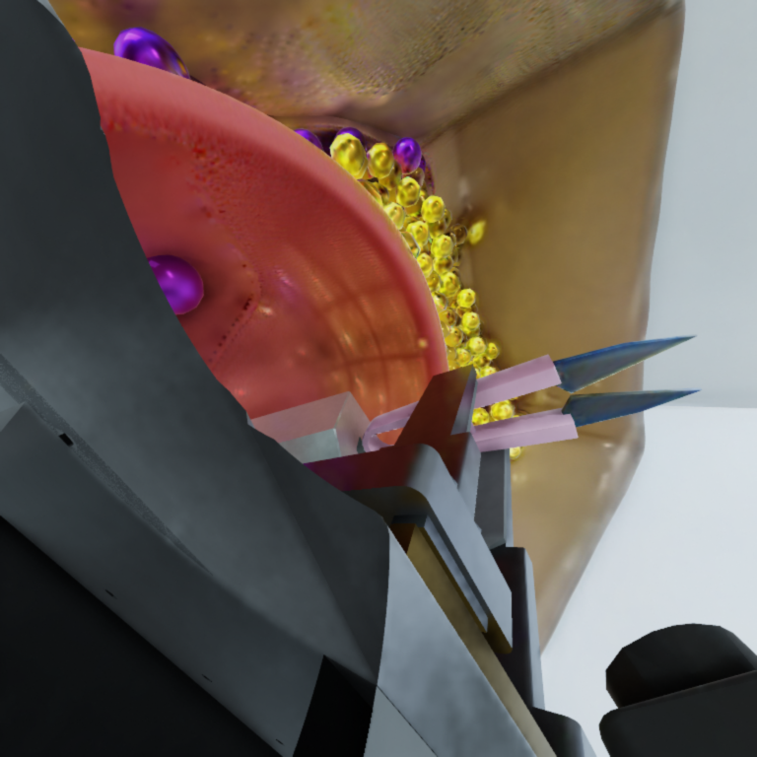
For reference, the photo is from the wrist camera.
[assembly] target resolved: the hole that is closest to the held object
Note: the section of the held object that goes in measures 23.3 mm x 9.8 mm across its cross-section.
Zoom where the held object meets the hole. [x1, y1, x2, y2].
[320, 320, 620, 620]
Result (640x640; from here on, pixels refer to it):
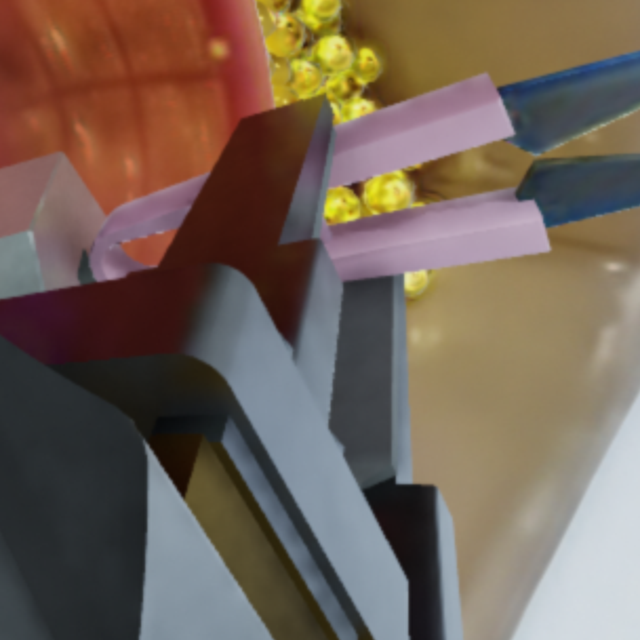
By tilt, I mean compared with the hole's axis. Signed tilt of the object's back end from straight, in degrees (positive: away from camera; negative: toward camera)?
-17°
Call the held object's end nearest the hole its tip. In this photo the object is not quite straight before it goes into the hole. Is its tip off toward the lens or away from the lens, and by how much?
Away from the lens, 17°
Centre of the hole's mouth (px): (100, 308)
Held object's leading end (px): (101, 264)
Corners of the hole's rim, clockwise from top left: (83, 246), (120, 337), (117, 371), (76, 275)
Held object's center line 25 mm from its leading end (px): (211, 237)
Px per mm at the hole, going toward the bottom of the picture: 5.0
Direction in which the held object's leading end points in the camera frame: [-0.84, 0.30, 0.44]
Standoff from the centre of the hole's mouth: 3 mm
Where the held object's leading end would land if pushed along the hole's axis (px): (88, 267)
